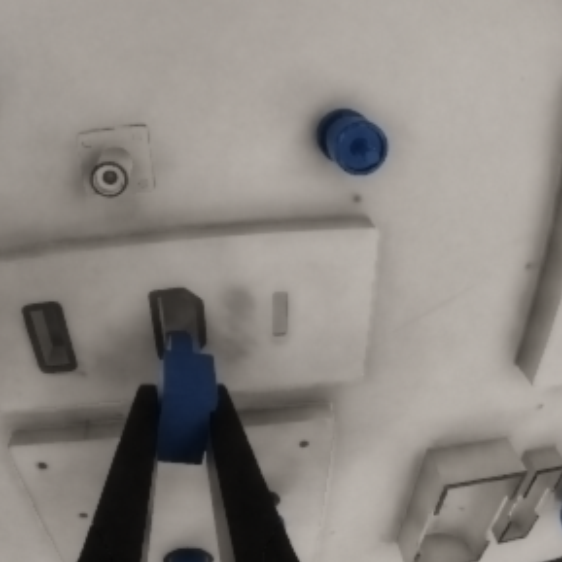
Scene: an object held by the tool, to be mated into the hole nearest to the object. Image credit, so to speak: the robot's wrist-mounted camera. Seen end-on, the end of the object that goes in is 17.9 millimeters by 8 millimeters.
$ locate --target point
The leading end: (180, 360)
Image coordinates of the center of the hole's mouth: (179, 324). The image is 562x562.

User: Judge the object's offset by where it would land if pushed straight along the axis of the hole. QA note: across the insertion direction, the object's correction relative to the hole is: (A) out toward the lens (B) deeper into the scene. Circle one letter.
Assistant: A
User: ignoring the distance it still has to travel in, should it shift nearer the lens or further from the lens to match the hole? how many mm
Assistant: nearer the lens, 5.9 mm
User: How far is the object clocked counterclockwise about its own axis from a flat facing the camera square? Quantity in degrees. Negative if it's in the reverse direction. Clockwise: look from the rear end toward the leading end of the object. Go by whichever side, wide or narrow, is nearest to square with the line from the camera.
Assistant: -11
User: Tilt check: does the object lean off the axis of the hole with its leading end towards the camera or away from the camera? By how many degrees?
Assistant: 0°
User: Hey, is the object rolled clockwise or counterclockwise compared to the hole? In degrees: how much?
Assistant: clockwise, 16°
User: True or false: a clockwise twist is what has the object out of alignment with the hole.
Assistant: True
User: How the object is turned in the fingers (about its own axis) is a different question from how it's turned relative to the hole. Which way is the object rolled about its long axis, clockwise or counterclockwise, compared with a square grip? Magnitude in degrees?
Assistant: clockwise, 9°
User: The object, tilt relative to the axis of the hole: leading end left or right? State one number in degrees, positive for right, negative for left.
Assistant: -1
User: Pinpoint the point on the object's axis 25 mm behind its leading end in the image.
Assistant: (183, 425)
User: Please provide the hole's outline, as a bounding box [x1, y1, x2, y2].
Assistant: [157, 295, 198, 353]
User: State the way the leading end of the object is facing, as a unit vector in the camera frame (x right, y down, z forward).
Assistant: [-0.05, -0.63, 0.78]
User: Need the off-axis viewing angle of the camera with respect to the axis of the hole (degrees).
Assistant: 32°
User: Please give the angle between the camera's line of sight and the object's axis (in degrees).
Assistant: 36°
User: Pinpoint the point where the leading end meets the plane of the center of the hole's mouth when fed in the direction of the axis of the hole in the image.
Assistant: (179, 342)
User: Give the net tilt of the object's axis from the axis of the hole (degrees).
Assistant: 1°
